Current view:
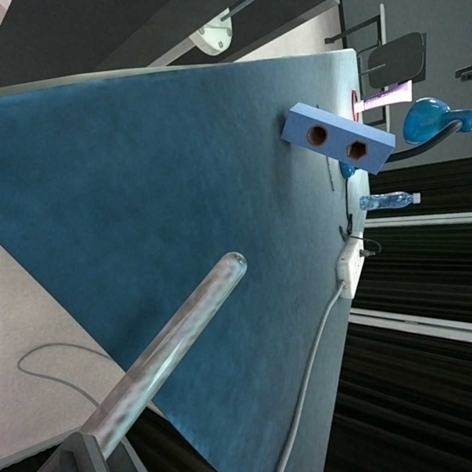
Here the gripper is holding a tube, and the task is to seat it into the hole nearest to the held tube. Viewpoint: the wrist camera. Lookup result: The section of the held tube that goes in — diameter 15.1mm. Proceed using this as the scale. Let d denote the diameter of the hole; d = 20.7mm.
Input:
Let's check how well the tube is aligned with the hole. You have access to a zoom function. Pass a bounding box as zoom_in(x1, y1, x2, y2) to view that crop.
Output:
zoom_in(160, 100, 450, 390)
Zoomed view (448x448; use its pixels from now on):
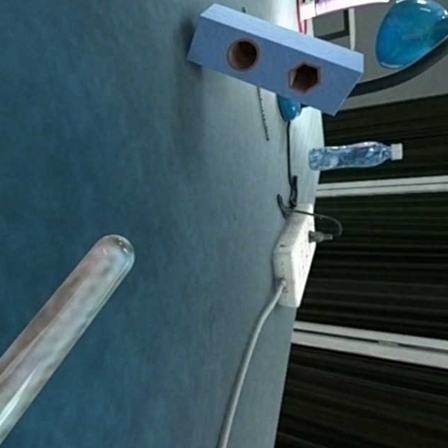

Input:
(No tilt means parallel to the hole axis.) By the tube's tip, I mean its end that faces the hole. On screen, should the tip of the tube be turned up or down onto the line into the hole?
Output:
down

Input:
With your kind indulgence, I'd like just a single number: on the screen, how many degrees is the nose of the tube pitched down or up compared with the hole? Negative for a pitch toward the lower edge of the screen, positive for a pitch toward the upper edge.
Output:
+12.1°

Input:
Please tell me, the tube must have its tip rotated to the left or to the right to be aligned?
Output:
To the left.

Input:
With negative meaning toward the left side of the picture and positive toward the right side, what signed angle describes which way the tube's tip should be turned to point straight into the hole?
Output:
-9.3°

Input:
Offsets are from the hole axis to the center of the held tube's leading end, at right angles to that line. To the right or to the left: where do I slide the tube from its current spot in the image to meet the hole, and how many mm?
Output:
To the left, 3.6 mm

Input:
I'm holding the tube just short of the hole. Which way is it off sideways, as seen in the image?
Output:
Right.

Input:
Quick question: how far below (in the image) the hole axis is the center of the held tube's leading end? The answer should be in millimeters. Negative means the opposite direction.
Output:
1.7

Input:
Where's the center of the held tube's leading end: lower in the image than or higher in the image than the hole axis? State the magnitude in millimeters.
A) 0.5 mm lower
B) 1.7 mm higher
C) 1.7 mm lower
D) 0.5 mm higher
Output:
C
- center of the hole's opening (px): [242, 55]
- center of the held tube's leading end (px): [125, 241]
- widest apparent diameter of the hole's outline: 29 px
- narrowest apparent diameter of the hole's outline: 27 px
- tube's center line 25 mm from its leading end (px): [83, 294]
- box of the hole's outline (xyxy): [229, 40, 257, 69]
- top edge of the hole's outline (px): [246, 40]
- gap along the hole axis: 214.3 mm
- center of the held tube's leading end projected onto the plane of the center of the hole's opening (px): [247, 58]
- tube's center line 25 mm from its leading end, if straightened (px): [91, 291]
